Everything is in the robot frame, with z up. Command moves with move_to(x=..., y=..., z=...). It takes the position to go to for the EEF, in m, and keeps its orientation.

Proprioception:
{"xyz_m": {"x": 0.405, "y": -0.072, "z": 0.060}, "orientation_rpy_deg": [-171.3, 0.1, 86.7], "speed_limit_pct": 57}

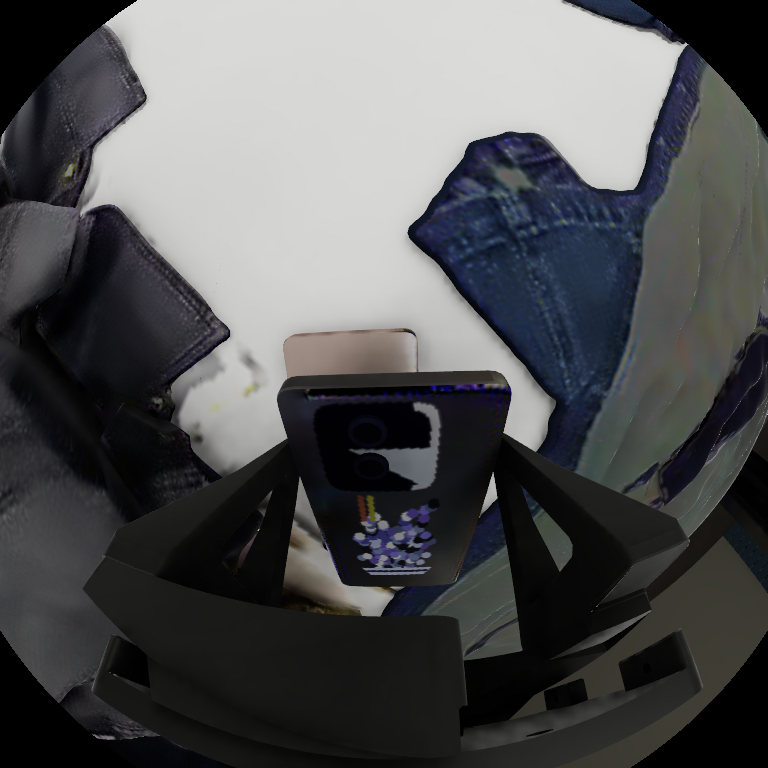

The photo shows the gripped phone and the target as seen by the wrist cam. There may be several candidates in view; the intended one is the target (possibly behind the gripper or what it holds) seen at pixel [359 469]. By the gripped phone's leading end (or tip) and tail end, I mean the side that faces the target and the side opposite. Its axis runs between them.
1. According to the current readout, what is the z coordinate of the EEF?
0.060
